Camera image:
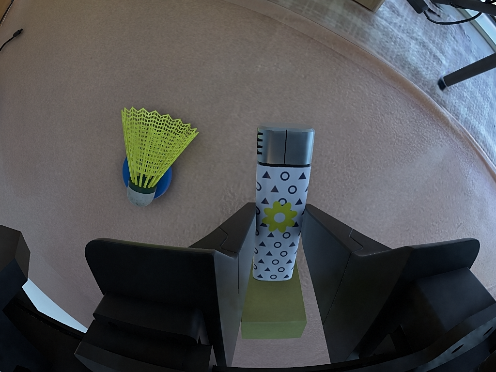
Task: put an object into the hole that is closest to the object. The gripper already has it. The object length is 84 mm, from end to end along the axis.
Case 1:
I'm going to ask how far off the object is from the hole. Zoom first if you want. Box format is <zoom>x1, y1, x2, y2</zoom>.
<zoom>150, 92, 430, 372</zoom>
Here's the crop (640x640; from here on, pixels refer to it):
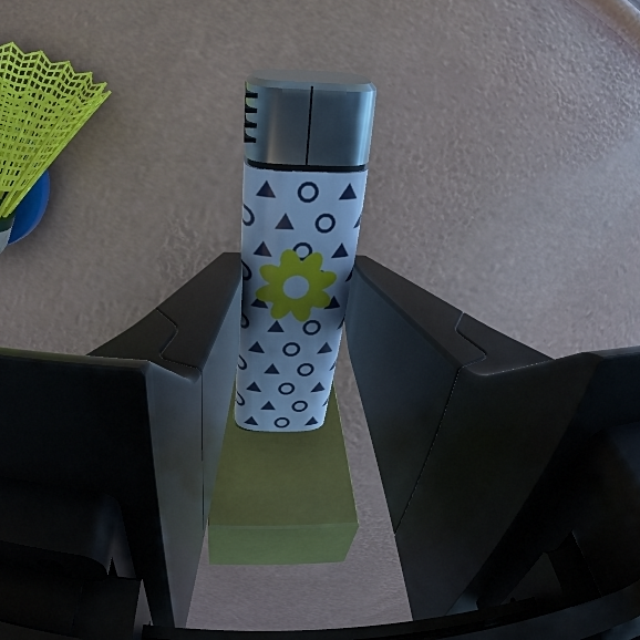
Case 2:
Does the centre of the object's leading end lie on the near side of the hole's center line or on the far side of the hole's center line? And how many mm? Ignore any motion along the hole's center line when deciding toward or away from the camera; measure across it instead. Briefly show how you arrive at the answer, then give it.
Leading end at x=279, y=416, hole at x=273, y=414
Gap along the axis ≈ 17.5 mm
Pushed straight in, it lands at x=274, y=455
Its miss has a component of 40.6 px to the near side
Scale that way ≈ 2.64 px/mm
Offset = 40.6 / 2.64 = 15.4 mm
Final answer: Near side, 15.4 mm
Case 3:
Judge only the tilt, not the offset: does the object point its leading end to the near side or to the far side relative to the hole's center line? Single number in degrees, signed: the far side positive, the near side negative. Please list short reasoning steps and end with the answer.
If it were straight, the object would be seen about 41° from end-on
It's seen about 41° from end-on
Its tail end leans 41 - 41 = 0°
Final answer: 0
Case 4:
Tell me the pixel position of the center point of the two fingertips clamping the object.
x=284, y=277
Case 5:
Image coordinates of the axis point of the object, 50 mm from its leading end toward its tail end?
x=297, y=248
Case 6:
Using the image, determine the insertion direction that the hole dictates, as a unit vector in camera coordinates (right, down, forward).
[0.00, 0.89, 0.46]
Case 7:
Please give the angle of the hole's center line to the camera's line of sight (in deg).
41 degrees
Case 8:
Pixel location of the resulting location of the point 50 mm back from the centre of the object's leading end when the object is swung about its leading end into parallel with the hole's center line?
x=295, y=248
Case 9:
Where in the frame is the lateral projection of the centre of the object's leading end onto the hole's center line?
x=277, y=374
